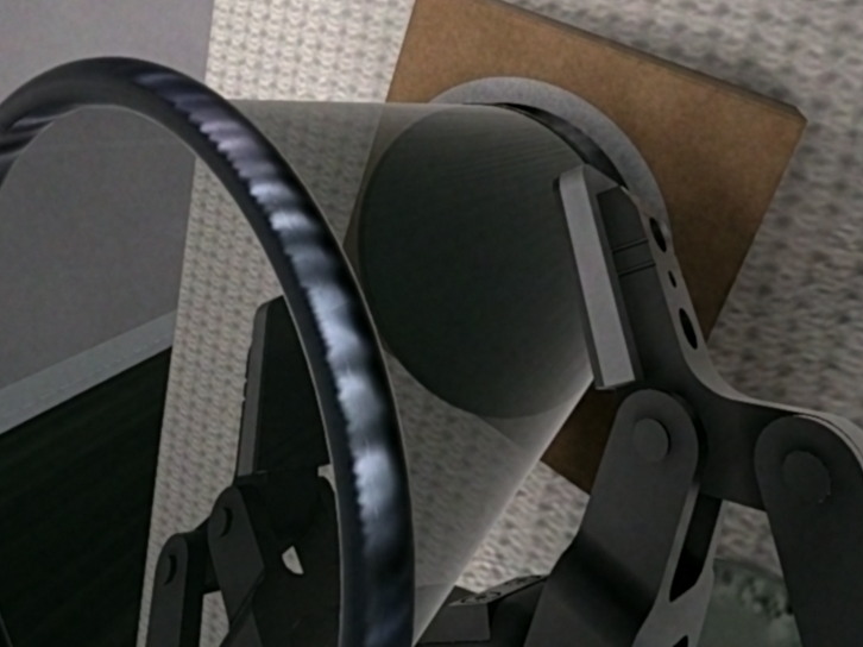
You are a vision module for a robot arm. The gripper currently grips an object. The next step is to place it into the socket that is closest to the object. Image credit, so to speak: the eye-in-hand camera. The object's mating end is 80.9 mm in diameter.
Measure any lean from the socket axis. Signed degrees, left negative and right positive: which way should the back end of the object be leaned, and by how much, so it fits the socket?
+3°
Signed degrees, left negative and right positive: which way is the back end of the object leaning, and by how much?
-3°
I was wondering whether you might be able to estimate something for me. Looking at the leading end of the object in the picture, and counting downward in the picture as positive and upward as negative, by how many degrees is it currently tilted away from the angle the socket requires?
+5°
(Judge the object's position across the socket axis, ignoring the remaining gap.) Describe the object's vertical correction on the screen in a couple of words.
Move it down
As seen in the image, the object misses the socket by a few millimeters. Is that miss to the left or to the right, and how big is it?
To the right, 3.0 mm
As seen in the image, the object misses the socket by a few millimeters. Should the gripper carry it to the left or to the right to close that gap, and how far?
To the left, 3.0 mm
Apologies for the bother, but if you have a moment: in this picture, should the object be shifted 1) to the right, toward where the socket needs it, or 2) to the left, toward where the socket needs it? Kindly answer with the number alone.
2
